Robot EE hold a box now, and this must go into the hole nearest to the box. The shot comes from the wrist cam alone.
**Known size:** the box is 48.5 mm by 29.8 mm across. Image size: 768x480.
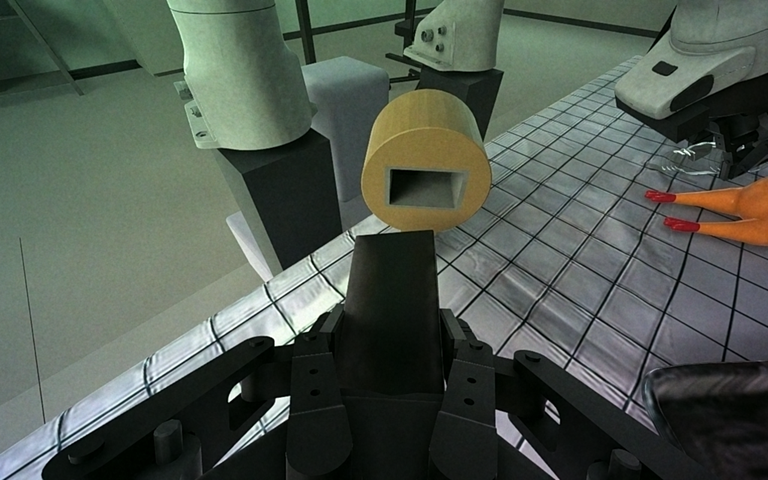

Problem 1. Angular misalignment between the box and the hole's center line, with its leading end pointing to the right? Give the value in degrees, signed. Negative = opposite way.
-1
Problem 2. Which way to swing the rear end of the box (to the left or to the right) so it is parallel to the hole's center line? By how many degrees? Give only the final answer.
Left, 1 deg
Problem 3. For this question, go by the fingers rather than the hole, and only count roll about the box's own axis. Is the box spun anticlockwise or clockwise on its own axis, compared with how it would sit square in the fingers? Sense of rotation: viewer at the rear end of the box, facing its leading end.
Anticlockwise
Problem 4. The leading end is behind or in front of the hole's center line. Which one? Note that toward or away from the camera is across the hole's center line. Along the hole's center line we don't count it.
Behind
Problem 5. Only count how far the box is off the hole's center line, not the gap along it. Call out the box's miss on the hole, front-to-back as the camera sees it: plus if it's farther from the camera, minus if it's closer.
+13.7 mm
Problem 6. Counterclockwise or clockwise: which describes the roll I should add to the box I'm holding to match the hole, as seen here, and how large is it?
Clockwise, 11°.
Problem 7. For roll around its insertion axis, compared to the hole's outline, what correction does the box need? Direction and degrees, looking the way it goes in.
Clockwise 11°
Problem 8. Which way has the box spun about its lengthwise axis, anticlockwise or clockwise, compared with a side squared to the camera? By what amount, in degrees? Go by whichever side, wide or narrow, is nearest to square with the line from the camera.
Anticlockwise, 10 deg
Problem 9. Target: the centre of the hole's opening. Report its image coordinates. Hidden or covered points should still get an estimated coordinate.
[424, 189]
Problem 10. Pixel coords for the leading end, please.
[397, 247]
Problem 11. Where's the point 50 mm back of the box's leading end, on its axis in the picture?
[394, 319]
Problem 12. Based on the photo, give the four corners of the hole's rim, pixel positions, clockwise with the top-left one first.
[390, 168], [465, 172], [455, 208], [389, 204]
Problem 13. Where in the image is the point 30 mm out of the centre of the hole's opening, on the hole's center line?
[425, 218]
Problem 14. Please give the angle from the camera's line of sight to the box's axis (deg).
50 deg
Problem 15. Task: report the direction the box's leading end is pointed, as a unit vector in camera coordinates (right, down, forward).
[0.06, -0.74, 0.67]
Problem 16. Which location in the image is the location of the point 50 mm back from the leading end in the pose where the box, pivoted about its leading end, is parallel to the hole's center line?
[393, 319]
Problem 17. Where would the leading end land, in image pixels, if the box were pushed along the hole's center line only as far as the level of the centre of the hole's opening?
[399, 204]
